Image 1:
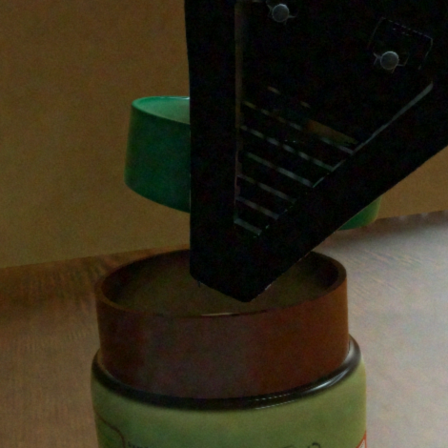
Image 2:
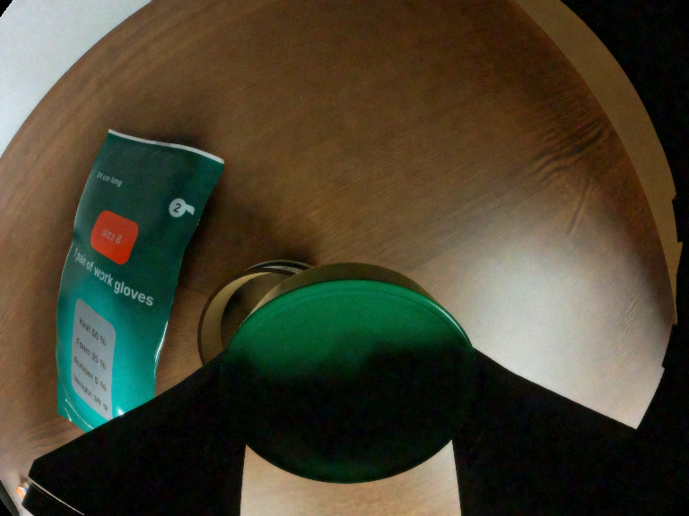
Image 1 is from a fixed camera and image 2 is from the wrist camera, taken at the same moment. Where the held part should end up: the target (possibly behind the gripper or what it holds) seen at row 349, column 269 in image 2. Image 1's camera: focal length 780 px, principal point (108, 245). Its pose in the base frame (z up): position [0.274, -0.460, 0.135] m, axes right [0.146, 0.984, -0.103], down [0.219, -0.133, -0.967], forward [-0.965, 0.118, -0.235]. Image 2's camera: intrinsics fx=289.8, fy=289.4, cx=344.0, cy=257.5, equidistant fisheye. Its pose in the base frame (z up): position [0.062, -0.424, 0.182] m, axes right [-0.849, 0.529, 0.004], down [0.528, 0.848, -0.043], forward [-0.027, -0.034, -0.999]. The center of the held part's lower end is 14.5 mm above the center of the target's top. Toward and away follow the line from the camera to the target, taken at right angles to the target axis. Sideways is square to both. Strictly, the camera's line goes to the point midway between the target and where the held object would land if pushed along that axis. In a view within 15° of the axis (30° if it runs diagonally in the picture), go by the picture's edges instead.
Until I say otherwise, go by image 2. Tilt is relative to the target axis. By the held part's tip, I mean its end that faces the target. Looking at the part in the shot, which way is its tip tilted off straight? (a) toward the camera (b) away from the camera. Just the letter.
a
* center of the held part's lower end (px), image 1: (247, 192)
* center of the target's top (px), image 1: (217, 276)
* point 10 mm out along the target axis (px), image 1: (214, 235)
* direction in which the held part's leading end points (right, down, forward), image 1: [-0.11, 0.95, 0.31]
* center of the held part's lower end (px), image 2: (347, 368)
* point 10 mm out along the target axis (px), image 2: (261, 356)
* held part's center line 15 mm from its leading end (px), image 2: (349, 397)
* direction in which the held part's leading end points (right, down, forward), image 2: [-0.02, -0.18, 0.98]
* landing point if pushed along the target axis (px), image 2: (347, 354)
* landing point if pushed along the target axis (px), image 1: (250, 245)
